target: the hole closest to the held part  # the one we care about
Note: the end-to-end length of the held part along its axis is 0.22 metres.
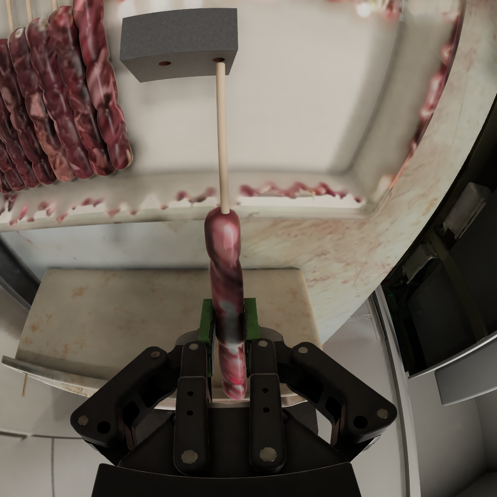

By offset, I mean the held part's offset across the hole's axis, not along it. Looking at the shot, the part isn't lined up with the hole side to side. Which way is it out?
Right
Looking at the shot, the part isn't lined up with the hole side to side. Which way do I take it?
Left
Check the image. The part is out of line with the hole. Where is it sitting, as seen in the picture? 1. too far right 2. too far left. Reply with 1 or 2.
1
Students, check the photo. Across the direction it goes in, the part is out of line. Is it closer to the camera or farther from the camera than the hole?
Closer
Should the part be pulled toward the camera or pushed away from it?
pushed
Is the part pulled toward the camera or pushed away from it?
pulled
